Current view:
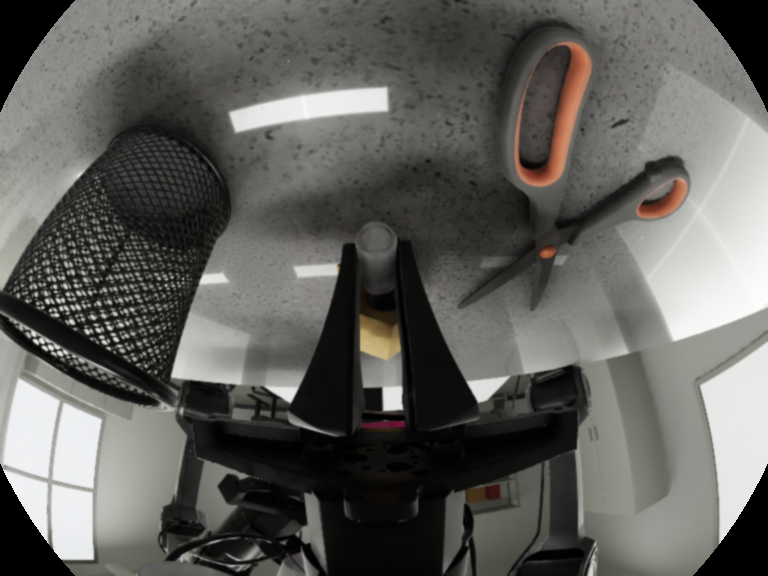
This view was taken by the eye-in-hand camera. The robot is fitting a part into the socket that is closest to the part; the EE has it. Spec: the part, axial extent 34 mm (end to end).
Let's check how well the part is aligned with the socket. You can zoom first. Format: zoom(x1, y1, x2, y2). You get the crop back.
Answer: zoom(310, 200, 450, 340)
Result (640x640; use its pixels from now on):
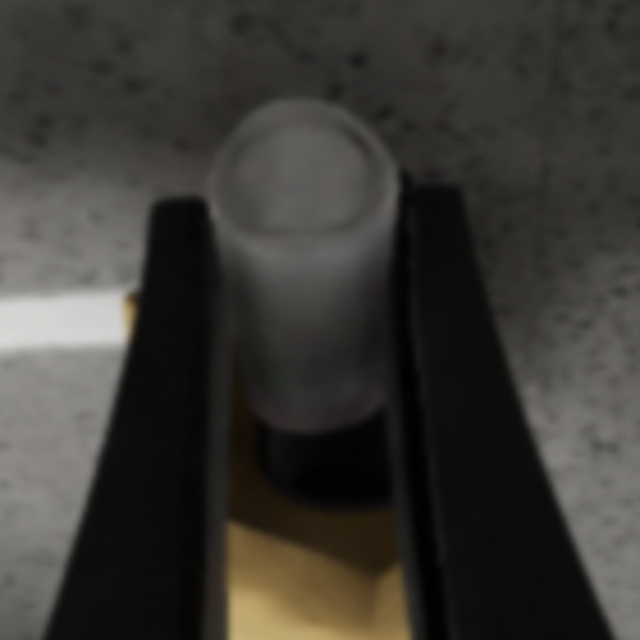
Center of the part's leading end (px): (316, 371)
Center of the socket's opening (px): (351, 434)
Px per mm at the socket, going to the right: 9.3
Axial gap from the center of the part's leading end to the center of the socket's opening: 7.9 mm
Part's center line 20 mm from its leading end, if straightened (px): (326, 240)
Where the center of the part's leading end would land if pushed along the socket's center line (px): (313, 415)

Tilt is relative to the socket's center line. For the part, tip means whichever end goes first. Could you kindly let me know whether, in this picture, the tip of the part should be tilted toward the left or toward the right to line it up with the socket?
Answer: The tip should be tilted toward the left.

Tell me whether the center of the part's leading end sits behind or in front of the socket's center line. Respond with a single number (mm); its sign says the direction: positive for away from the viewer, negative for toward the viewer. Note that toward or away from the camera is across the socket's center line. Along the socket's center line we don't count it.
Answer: 2.1

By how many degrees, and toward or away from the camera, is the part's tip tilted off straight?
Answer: 8 degrees, away from the camera.

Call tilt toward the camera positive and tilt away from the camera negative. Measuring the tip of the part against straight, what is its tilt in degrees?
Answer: -8°
